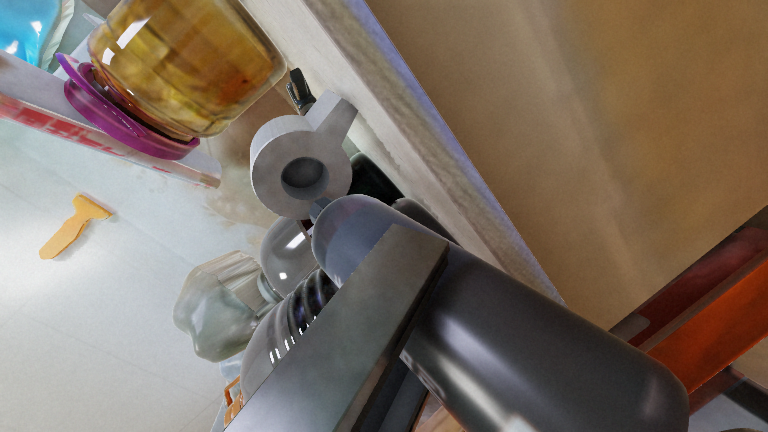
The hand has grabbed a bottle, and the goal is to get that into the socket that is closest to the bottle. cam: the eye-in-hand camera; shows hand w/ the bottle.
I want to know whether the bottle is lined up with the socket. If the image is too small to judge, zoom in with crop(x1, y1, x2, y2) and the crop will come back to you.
crop(210, 90, 410, 290)
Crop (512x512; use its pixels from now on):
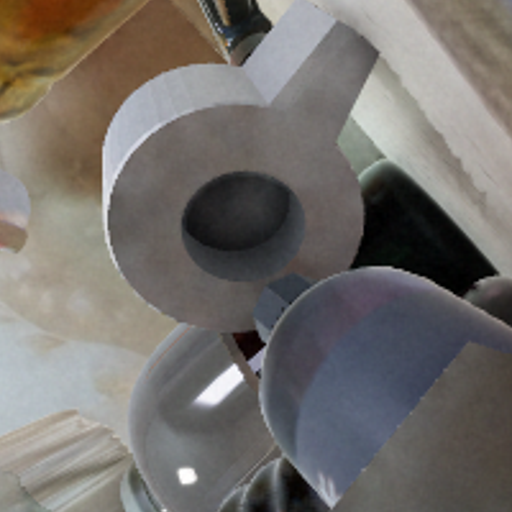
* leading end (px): [289, 309]
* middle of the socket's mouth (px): [246, 229]
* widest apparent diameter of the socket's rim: 125 px
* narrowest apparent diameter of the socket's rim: 110 px
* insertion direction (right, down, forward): [-0.42, -0.54, 0.73]
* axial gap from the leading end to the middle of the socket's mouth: 19.3 mm
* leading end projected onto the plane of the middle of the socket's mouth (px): [273, 274]
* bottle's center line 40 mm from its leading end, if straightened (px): [333, 407]
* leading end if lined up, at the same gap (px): [260, 263]
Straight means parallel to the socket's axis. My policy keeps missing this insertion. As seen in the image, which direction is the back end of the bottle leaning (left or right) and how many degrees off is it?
Right, 16 degrees
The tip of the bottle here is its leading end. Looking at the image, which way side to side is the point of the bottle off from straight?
Left
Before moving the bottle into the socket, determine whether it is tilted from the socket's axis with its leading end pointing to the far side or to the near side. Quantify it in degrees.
0 degrees
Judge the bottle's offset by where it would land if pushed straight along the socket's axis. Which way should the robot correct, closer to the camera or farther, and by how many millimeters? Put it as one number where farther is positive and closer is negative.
-15.9 mm
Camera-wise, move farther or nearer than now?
Nearer
